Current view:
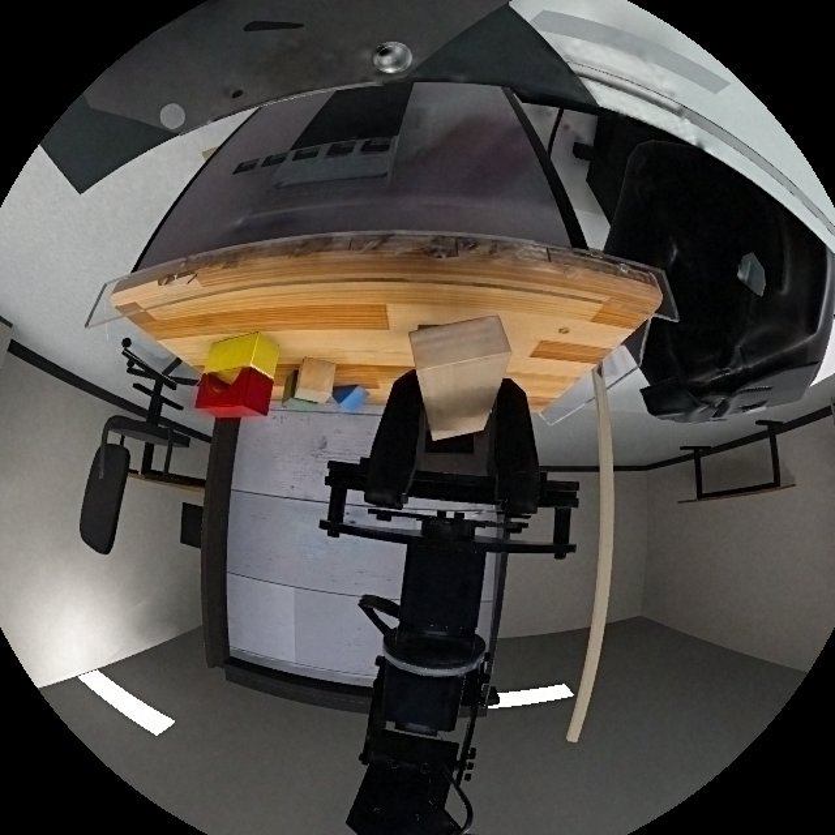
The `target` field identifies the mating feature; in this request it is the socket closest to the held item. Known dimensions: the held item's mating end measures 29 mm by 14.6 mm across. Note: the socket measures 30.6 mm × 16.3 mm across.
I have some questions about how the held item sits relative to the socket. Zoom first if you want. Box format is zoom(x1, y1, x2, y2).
zoom(370, 310, 530, 470)
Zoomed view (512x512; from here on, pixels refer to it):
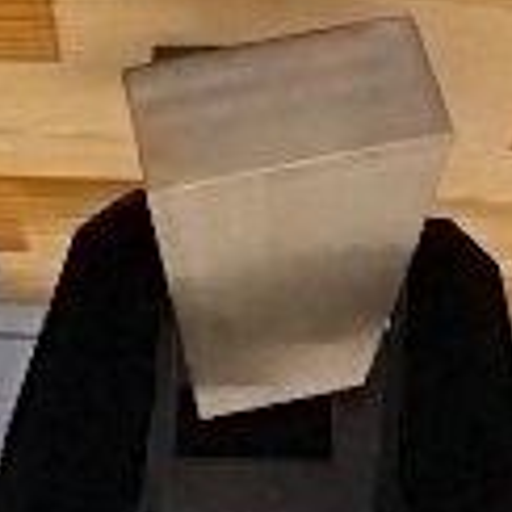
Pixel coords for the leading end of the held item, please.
[273, 363]
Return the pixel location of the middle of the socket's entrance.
[254, 414]
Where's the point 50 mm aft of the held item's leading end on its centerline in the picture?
[282, 264]
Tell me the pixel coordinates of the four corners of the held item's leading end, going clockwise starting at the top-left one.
[183, 341], [345, 307], [364, 385], [200, 420]
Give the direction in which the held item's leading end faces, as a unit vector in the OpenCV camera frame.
[0.09, 0.27, 0.96]
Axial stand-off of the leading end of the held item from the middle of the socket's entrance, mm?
Can't tell exactly from nearly end-on: roughly 0 to 14 mm. A look from the side would settle it.
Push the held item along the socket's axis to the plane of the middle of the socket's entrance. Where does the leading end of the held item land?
[272, 377]
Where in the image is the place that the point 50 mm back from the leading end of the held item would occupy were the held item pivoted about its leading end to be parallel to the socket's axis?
[282, 263]
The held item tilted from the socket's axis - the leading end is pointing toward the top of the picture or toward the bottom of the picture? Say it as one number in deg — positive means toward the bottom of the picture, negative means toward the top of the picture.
0
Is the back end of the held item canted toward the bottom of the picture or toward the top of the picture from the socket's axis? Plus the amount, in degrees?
0°
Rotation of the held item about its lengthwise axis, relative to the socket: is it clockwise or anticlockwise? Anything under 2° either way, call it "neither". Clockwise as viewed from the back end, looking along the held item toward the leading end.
Anticlockwise
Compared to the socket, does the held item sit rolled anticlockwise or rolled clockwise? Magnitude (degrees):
Anticlockwise, 14°
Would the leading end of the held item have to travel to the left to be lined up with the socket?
Yes
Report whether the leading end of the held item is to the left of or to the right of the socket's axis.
Right
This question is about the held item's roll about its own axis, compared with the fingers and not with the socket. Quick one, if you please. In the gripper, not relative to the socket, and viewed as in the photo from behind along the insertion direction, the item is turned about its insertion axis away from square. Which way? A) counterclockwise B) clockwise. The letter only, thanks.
A
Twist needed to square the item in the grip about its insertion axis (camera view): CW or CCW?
CW
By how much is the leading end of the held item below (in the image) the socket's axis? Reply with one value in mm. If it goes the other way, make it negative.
-6.7
